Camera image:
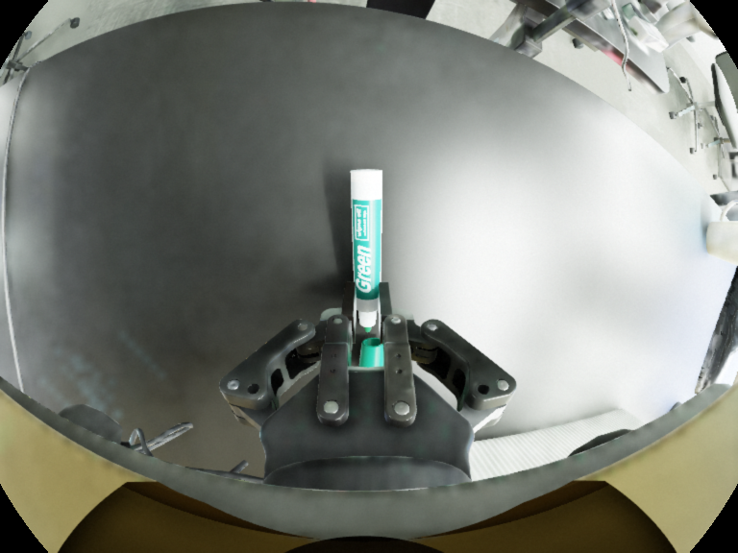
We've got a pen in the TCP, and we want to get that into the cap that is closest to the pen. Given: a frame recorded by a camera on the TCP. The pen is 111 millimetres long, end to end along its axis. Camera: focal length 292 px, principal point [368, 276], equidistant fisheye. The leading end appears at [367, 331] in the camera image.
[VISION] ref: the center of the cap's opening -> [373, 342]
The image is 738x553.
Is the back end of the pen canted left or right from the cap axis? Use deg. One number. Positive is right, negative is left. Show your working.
Leading end at [367, 331]
50 mm back along its center line: [367, 267]
If it were straight, that would be at [367, 262]
The difference has a component of 0.5 px left
At about 1.52 px/mm, that's 0.5 / 1.52 = 0.3 mm
Its back end leans asin(0.3 / 50) = 0° that way
=> 0
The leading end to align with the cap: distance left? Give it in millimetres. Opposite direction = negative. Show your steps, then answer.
Leading end at [367, 331], cap at [373, 342]
Gap along the axis ≈ 7.1 mm
Pushed straight in, it lands at [367, 340]
Its miss has a component of 5.5 px left
Scale that way ≈ 1.38 px/mm
Offset = 5.5 / 1.38 = 4.0 mm
=> -4.0
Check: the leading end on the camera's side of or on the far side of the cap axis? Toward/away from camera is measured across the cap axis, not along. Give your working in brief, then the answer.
Leading end at [367, 331], cap at [373, 342]
Gap along the axis ≈ 7.1 mm
Pushed straight in, it lands at [367, 340]
Its miss has a component of 2.0 px away from the camera
Scale that way ≈ 0.58 px/mm
Offset = 2.0 / 0.58 = 3.4 mm
=> far side
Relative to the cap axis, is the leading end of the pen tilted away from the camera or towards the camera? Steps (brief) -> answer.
If it were straight, the pen would be seen about 67° from end-on
It's seen about 55° from end-on
Its back end leans 67 - 55 = 12° towards the camera, so its leading end points away from the camera
=> away
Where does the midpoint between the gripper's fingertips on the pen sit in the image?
[367, 294]
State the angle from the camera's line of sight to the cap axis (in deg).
65°
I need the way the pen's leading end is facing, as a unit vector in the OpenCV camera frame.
[0.01, 0.91, 0.41]
